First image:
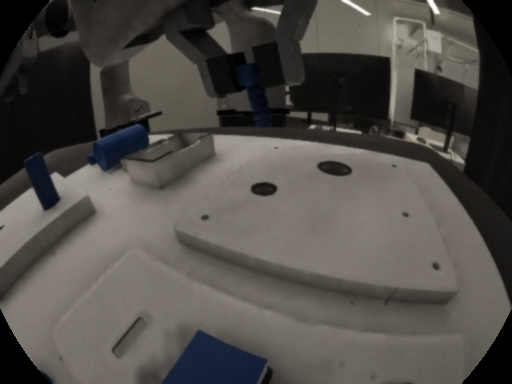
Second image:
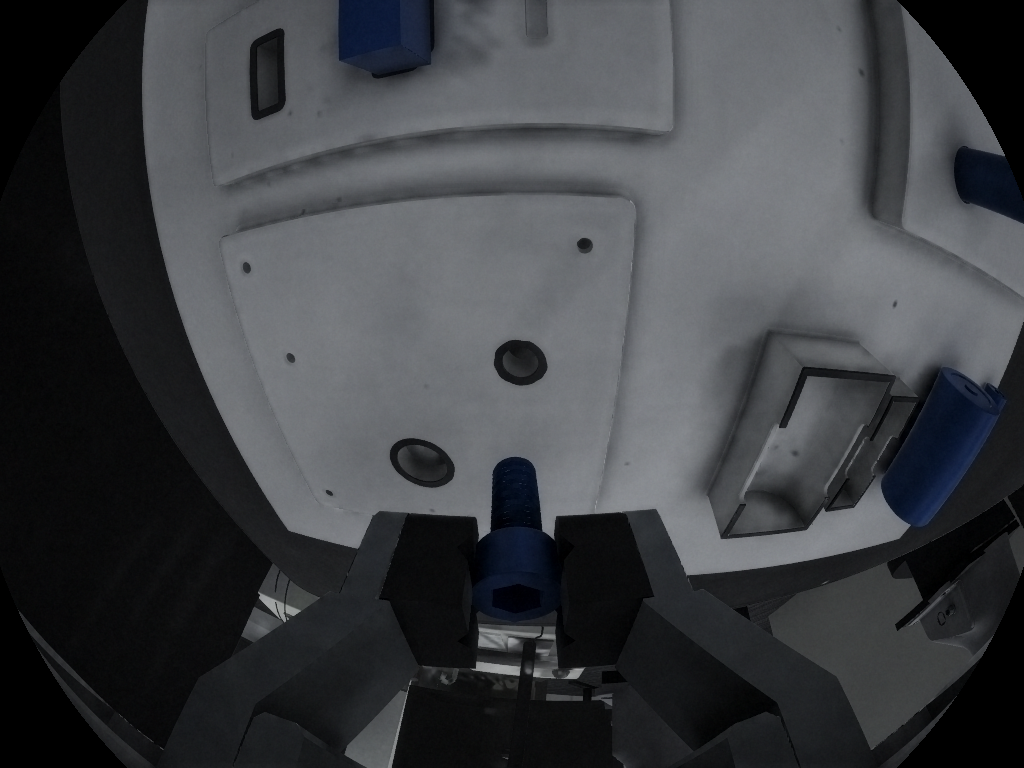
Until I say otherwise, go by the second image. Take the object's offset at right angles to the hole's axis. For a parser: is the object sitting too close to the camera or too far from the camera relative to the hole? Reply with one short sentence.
It is too far from the camera.
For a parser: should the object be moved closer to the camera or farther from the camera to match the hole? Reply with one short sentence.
It should be moved closer to the camera.
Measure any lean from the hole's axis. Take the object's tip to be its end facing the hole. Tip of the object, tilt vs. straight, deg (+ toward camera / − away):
-10°
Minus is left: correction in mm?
-2.8 mm
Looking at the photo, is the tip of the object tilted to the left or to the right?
To the left.
